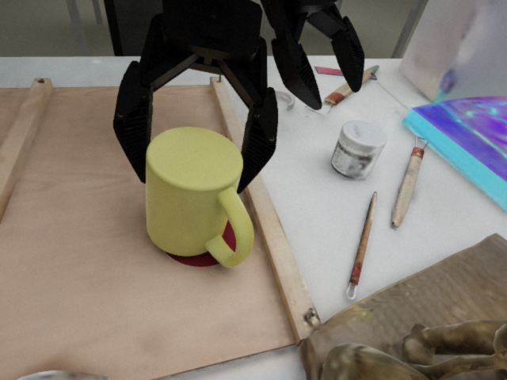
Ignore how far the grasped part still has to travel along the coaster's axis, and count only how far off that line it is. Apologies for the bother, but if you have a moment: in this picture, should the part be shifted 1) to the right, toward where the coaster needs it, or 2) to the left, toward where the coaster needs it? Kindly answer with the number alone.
1
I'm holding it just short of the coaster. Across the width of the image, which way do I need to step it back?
To the right.
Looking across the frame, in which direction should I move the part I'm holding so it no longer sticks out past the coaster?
To the right.
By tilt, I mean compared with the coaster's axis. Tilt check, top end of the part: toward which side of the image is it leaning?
Right
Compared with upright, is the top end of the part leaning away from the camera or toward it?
toward
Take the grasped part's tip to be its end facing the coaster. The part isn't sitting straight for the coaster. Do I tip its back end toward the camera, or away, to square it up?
Away
